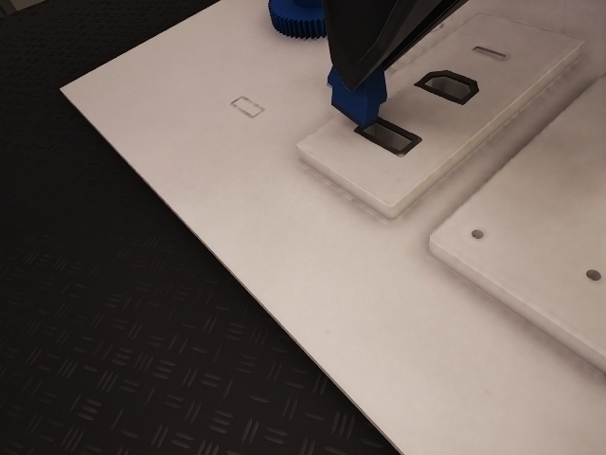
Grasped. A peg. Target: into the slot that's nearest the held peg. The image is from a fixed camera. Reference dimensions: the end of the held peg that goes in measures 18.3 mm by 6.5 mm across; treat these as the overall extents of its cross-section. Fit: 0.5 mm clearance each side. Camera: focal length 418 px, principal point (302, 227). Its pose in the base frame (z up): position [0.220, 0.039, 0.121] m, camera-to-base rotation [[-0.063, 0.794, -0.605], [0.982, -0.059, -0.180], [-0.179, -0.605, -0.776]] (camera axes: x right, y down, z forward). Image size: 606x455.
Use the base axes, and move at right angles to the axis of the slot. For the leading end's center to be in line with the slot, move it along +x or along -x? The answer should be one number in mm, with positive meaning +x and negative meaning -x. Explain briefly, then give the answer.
Move right ≈ 11.7 mm, along [-0.01, 1.00, 0.00]
Move farther from the camera ≈ -5.2 mm, along [-1.00, -0.01, 0.00]
x: 11.7 × -0.01 + -5.2 × -1.0 = 5.1 mm
Answer: +5.1
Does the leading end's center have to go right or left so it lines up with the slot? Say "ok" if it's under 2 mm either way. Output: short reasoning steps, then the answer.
Leading end at (353, 113), slot at (386, 134)
Gap along the axis ≈ 7.4 mm
Pushed straight in, it lands at (355, 129)
Its miss has a component of 31.2 px left
Scale that way ≈ 2.66 px/mm
Offset = 31.2 / 2.66 = 11.7 mm
Answer: right
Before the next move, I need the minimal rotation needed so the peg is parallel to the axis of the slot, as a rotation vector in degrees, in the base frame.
[11, -1, 0]
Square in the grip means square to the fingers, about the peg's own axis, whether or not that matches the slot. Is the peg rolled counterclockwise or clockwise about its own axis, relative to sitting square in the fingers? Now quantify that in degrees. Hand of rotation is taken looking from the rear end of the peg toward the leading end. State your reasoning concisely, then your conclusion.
Across its leading end, its midline runs from (337, 101) to (370, 126)
Square in the fingers, that would run from (336, 101) to (370, 126)
So it's rolled about 2° clockwise
Answer: clockwise, 2°
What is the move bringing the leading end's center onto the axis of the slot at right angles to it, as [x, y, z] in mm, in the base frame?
[5.1, 11.8, 0.0]
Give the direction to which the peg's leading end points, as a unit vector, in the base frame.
[-0.02, -0.18, -0.98]
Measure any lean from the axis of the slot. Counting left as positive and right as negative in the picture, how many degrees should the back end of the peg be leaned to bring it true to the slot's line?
11°
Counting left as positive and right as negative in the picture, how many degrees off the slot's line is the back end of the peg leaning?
-11°
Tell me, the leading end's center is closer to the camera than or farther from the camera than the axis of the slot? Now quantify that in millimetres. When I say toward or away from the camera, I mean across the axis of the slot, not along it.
farther, 5.2 mm
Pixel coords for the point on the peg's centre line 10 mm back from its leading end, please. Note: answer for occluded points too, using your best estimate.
(356, 90)
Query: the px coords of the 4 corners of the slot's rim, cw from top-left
(361, 129), (374, 119), (413, 139), (400, 151)
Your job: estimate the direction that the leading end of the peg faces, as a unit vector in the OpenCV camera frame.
[0.00, 0.59, 0.81]
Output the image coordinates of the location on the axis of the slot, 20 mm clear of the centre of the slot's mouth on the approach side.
(385, 88)
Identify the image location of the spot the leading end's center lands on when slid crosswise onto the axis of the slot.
(386, 118)
